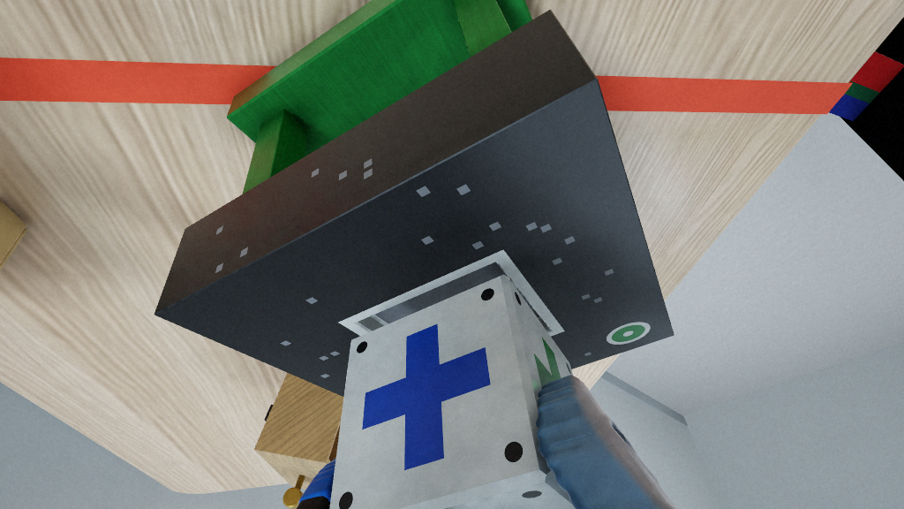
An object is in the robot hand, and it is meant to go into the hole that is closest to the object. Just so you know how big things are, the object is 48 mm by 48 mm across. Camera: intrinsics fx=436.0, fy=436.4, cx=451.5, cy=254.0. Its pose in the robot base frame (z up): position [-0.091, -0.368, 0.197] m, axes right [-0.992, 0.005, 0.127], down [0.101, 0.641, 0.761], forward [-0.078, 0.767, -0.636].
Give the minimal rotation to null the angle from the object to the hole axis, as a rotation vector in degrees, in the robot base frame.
[-7, -4, 0]
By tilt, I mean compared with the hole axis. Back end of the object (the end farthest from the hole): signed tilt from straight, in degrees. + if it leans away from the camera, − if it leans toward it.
-8°
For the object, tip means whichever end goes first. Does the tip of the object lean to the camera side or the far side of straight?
It leans to the far side, by 8°.
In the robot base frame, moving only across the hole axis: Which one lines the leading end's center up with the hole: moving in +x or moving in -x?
-x
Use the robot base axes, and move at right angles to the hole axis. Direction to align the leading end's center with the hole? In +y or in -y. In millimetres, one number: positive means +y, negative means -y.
15.4
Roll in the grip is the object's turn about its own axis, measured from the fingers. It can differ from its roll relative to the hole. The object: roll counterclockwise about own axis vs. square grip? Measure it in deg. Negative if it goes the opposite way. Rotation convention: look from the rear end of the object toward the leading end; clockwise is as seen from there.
-1
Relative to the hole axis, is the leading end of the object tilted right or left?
Right
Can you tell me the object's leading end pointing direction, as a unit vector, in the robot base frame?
[-0.06, 0.13, -0.99]
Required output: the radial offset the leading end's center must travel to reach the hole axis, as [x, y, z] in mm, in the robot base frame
[-1.0, 15.4, 0.0]
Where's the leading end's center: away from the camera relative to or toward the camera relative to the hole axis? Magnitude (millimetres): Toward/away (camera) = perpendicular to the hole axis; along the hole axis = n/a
Toward, 15.5 mm
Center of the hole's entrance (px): (460, 327)
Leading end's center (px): (465, 350)
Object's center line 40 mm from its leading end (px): (480, 498)
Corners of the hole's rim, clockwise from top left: (356, 323), (496, 262), (551, 330), (435, 373)
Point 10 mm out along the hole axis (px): (464, 353)
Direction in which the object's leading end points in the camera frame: [-0.06, -0.68, 0.73]
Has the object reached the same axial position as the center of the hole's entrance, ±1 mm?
No
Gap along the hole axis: 16.7 mm
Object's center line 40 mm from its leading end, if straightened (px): (490, 503)
